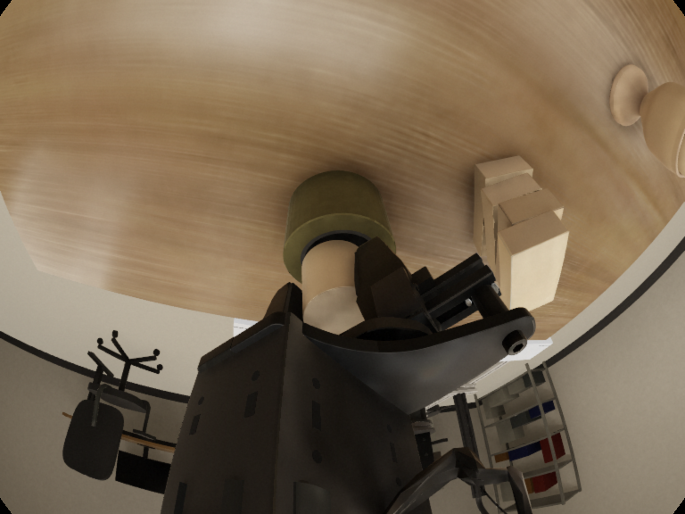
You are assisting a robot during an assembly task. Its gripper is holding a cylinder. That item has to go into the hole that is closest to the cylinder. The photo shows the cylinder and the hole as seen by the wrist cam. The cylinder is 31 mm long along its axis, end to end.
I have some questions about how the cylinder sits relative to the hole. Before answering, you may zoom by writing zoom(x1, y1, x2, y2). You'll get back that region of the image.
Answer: zoom(220, 180, 400, 360)
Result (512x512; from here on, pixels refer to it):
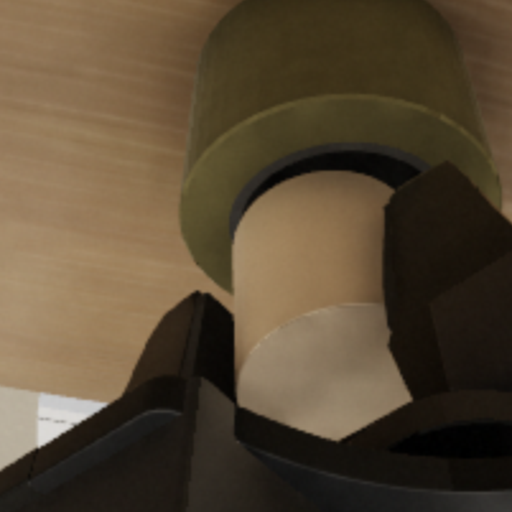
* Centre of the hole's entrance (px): (342, 225)
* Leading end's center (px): (325, 246)
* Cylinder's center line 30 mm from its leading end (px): (347, 384)
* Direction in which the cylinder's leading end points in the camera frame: [-0.12, -0.57, 0.82]
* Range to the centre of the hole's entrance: 13.2 cm
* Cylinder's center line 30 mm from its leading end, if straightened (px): (336, 413)
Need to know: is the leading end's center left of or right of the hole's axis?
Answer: Left
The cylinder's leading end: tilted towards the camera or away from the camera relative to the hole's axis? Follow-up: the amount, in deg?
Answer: Away, 12°
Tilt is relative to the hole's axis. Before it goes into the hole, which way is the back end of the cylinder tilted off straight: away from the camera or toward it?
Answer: The back end is tilted 12° toward the camera.
